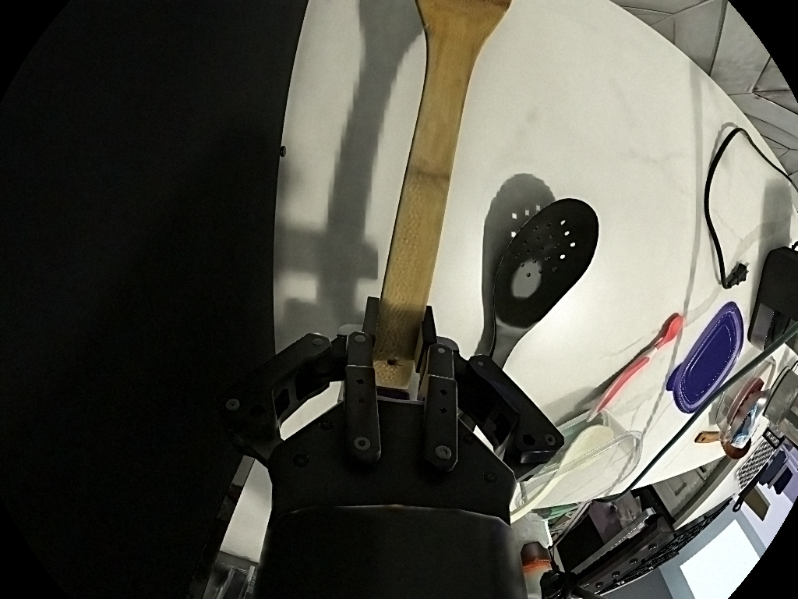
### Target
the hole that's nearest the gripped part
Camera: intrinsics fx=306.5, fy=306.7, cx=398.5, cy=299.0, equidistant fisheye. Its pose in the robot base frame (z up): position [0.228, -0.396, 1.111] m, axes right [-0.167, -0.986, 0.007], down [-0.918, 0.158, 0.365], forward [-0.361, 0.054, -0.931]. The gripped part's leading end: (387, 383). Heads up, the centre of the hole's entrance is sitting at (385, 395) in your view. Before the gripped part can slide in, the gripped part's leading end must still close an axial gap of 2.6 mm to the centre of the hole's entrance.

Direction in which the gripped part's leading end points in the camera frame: [-0.18, 0.93, 0.31]
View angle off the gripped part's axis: 56.3°
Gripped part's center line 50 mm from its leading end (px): (402, 306)
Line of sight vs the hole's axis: 50.9°
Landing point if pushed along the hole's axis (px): (386, 386)

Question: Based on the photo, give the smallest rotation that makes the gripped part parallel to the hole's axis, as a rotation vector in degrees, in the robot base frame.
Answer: [-1, -3, 0]
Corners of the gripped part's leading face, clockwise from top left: (367, 376), (406, 381), (407, 390), (366, 385)

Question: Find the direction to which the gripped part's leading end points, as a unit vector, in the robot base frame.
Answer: [-0.94, 0.34, 0.05]

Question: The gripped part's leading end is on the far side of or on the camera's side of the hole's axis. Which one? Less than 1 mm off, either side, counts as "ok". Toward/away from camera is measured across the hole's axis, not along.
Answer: Far side

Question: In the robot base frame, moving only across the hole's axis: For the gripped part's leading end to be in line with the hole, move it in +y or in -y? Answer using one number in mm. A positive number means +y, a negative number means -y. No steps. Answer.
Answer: +0.6
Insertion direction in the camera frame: [-0.18, 0.92, 0.36]

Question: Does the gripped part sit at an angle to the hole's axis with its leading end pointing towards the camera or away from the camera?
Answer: Towards
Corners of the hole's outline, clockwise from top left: (363, 386), (407, 392), (407, 405), (361, 398)
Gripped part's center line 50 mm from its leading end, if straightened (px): (402, 308)

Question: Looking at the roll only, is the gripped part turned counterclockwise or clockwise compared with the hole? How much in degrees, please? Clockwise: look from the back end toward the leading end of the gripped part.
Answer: Counterclockwise, 1.1°
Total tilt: 3.1°
